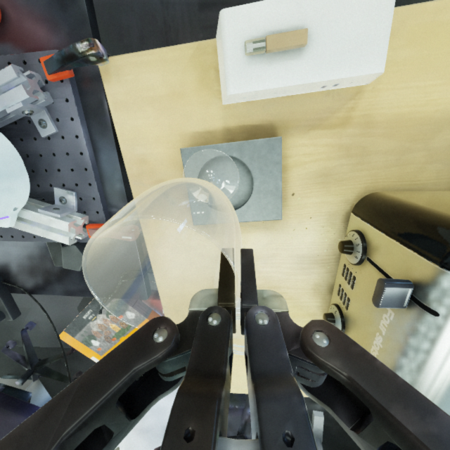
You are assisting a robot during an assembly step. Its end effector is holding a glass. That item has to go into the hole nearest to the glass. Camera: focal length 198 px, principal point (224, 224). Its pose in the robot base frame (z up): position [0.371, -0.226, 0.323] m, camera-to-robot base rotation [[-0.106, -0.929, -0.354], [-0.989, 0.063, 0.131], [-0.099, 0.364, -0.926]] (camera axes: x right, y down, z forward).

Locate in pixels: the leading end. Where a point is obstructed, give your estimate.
(211, 178)
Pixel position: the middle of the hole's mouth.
(224, 185)
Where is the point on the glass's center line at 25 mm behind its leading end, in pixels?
(208, 183)
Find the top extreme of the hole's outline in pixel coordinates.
(224, 155)
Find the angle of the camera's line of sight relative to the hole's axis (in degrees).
11.5
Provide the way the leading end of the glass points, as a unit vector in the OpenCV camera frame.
[0.06, -0.47, 0.88]
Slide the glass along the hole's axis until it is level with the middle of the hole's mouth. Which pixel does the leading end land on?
(211, 178)
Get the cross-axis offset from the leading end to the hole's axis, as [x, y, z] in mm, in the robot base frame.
[-11.8, -17.9, 0.0]
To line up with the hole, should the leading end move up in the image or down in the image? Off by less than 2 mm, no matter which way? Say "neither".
Down
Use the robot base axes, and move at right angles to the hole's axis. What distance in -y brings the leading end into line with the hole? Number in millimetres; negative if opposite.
17.9
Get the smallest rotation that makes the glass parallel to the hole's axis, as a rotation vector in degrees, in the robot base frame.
[-2, 7, 0]
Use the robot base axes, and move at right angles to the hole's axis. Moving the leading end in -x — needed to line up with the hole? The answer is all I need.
Yes
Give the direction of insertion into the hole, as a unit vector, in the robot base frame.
[0.00, 0.00, -1.00]
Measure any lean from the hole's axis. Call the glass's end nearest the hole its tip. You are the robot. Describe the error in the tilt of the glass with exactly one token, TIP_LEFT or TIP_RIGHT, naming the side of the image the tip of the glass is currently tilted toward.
TIP_LEFT
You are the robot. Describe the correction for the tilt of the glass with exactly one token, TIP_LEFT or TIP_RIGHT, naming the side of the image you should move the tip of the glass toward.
TIP_RIGHT
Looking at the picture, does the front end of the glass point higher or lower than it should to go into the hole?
higher
